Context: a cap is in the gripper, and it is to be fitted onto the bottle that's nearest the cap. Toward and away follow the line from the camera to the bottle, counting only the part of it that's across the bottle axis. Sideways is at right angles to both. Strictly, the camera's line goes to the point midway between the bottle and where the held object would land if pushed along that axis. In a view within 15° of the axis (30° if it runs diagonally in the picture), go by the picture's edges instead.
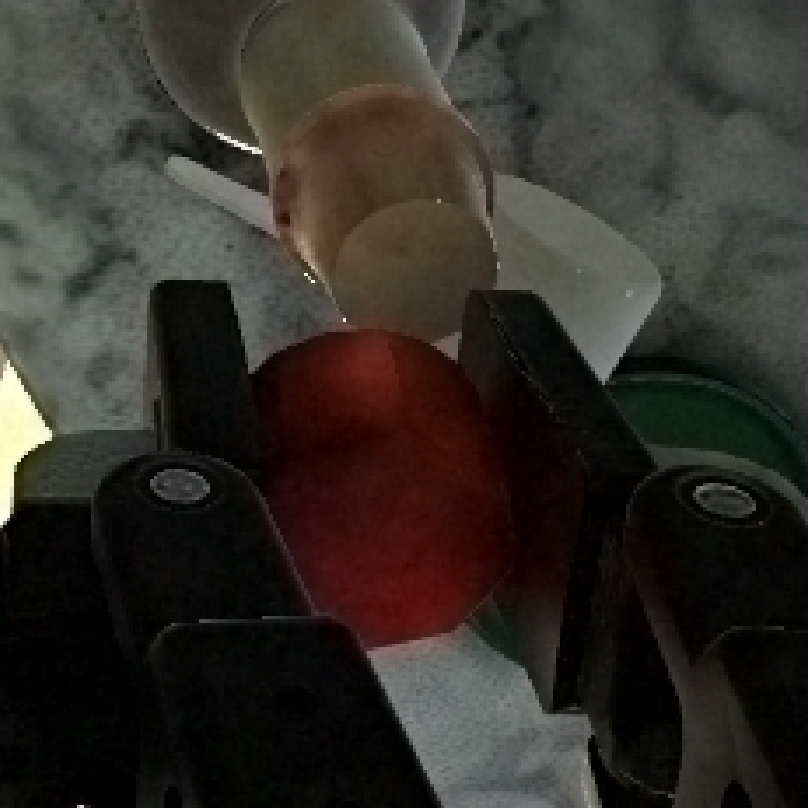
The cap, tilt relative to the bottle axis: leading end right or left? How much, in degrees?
3° right
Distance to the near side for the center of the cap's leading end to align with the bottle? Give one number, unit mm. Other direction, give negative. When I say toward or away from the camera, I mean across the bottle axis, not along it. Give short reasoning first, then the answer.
Leading end at [350, 438], bottle at [415, 274]
Gap along the axis ≈ 32.4 mm
Pushed straight on, it lands at [302, 270]
Its miss has a component of 39.7 px to the near side
Scale that way ≈ 8.13 px/mm
Offset = 39.7 / 8.13 = 4.9 mm
Answer: -4.9
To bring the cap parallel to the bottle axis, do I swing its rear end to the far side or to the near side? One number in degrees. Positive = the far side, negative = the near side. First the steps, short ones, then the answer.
Leading end at [350, 438]
10 mm back along its center line: [367, 513]
If it were straight, that would be at [369, 502]
The difference has a component of 9.6 px to the far side
At about 9.61 px/mm, that's 9.6 / 9.61 = 1.0 mm
Its rear end leans asin(1.0 / 10) = 6° that way, so its leading end points to the near side
Answer: -6
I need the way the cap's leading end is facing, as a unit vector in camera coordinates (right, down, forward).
[0.00, -0.51, 0.86]
